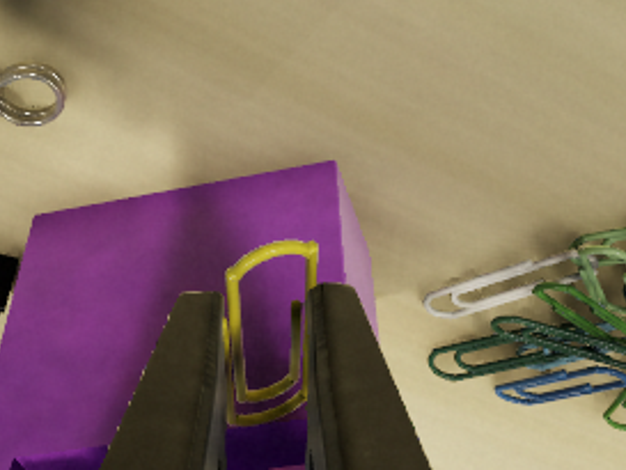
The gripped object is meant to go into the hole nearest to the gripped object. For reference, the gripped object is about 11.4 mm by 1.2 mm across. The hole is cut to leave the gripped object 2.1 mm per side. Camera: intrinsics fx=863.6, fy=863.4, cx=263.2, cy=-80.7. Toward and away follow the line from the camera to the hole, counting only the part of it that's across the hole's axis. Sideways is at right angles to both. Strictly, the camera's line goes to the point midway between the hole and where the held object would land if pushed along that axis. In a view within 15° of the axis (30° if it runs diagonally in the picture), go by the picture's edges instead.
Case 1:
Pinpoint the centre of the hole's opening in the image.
[255, 447]
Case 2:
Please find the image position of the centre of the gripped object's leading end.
[269, 418]
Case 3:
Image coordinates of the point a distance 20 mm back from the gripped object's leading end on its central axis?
[267, 347]
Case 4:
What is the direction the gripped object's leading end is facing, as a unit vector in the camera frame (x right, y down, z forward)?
[0.01, 0.77, 0.64]
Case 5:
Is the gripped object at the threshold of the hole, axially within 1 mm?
Yes
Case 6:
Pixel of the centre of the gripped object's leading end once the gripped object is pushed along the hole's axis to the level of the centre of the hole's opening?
[271, 421]
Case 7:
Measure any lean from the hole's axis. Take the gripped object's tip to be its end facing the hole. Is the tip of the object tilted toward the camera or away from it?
away
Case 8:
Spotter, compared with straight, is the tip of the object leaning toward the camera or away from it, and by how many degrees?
Away from the camera, 12°
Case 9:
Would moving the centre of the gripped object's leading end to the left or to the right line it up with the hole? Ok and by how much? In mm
3 mm left
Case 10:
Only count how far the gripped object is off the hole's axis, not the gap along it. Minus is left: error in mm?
3 mm
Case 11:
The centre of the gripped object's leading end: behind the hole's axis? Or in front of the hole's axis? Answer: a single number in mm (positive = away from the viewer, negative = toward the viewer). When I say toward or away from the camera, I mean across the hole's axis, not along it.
1
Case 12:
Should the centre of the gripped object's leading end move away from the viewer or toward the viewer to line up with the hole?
Toward
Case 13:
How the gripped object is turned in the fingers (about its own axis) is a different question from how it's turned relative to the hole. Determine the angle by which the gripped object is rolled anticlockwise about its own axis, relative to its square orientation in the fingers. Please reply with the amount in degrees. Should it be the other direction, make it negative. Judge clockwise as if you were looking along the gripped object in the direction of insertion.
18
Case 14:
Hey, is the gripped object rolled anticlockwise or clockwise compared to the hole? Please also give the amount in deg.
17 deg anticlockwise
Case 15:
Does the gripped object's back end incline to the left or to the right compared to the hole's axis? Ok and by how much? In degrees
10 deg right
